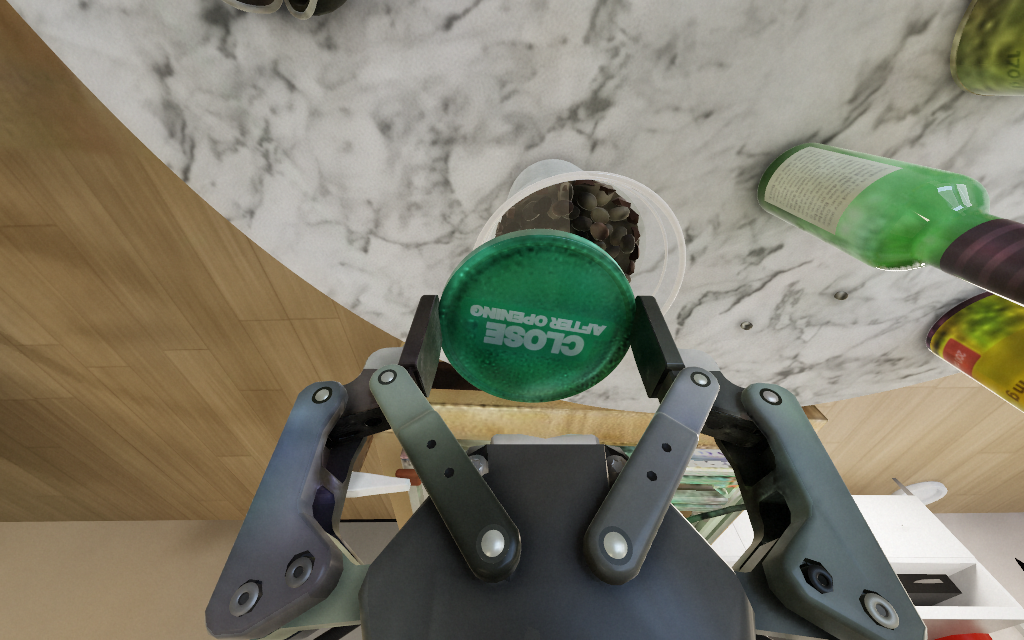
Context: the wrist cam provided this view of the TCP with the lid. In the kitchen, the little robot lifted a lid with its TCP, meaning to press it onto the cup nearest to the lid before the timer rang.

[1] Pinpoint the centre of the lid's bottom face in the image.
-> (535, 323)
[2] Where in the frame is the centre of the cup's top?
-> (575, 285)
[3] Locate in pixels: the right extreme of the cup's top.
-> (687, 263)
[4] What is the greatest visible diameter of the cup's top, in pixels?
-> 222 px
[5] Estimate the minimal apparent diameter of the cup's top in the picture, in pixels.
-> 186 px
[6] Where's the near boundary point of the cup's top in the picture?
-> (560, 174)
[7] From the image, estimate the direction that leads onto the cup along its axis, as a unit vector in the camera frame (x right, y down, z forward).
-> [0.00, -0.59, 0.81]
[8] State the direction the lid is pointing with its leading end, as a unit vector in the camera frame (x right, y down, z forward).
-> [0.01, -0.53, 0.85]
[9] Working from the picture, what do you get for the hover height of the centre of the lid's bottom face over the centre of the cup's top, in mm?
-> 11 mm
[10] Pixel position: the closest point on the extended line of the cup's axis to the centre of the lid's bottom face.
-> (579, 298)
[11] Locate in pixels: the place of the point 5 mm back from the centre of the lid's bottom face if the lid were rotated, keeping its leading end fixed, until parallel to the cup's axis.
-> (535, 330)
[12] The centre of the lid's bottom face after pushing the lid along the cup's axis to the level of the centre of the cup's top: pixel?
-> (533, 309)
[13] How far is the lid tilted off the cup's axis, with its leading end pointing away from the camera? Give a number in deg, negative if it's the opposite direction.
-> +4
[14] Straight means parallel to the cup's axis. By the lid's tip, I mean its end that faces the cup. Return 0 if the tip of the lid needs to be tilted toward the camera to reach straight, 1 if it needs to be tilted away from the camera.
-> 0
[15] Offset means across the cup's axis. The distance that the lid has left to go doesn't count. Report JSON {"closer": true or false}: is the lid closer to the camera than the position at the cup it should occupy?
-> {"closer": false}
